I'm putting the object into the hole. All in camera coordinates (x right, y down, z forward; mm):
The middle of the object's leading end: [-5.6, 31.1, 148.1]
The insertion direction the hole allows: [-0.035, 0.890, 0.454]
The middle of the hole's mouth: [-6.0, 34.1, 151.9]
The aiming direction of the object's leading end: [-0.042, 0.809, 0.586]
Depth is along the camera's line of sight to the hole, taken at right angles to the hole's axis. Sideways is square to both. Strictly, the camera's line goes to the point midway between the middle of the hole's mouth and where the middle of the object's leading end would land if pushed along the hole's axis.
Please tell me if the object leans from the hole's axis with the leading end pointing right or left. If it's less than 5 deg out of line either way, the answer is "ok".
ok
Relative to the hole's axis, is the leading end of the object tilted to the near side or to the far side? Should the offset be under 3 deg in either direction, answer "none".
Far side
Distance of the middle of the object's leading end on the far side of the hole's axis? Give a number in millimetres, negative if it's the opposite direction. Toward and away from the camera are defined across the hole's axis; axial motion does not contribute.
-2
